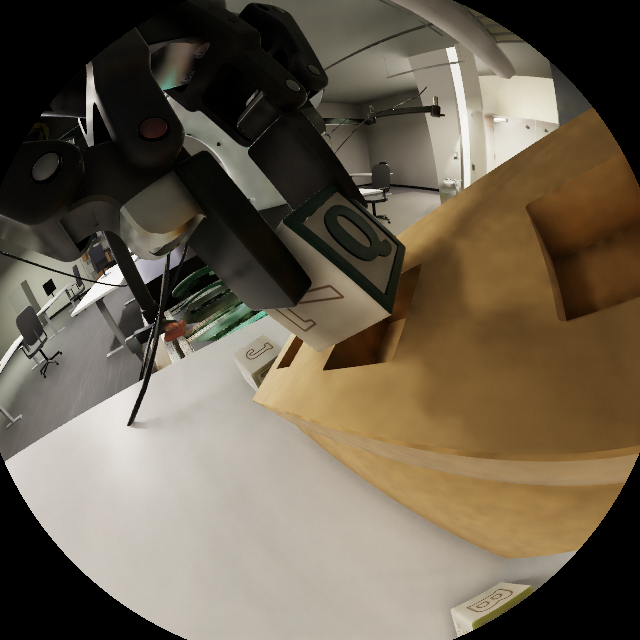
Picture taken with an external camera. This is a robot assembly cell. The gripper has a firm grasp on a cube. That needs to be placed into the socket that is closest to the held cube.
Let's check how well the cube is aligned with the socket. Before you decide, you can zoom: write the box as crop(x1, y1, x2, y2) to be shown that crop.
crop(240, 190, 510, 460)
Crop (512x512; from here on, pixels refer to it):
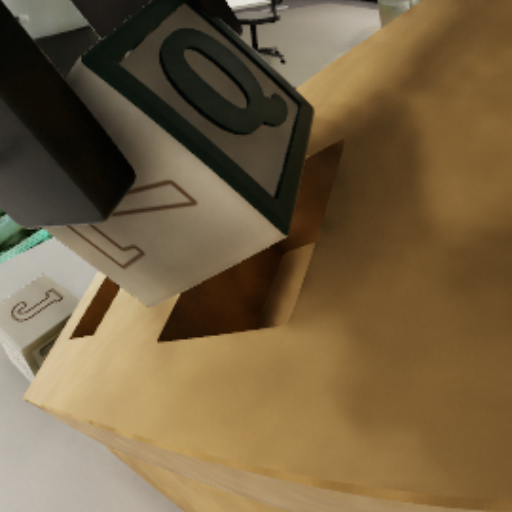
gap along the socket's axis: 5.4 mm
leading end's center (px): [236, 208]
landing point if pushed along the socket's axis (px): [261, 229]
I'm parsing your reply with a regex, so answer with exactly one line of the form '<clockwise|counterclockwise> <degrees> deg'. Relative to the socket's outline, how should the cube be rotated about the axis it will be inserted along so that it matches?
clockwise 11 deg
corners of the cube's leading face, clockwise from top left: [205, 192], [318, 108], [292, 238], [149, 312]
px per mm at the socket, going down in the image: 6.2
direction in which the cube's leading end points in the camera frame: [0.77, 0.60, 0.23]
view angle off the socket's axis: 66 deg
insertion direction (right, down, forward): [0.78, 0.58, 0.24]
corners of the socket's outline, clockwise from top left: [224, 203], [346, 136], [287, 324], [154, 343]
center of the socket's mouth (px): [247, 246]
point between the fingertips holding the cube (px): [142, 124]
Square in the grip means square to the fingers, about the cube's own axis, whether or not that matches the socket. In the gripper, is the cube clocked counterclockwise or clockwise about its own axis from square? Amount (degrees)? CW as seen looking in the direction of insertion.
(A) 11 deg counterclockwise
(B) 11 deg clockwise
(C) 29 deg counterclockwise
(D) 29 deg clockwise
A
